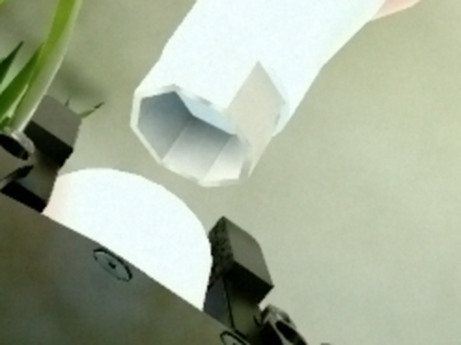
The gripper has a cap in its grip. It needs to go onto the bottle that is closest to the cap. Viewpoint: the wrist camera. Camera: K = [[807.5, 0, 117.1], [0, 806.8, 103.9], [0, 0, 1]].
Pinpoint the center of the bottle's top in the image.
(189, 138)

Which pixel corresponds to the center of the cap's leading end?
(115, 248)

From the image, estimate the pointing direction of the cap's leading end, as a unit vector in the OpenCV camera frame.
[0.24, -0.51, 0.83]

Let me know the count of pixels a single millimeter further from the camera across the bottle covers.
3.4

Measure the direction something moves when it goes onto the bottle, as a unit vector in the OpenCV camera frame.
[0.50, -0.65, 0.57]

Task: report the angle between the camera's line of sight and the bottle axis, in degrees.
54.3

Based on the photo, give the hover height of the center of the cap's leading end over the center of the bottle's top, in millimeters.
25.3

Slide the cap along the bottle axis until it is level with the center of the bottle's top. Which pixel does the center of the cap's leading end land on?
(189, 138)

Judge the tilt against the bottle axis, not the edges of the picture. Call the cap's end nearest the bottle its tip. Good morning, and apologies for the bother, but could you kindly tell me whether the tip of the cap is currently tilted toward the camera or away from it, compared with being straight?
Away

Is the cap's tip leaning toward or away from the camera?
It's leaning away from the camera.

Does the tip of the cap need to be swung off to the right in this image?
Yes.

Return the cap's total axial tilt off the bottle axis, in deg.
22.6
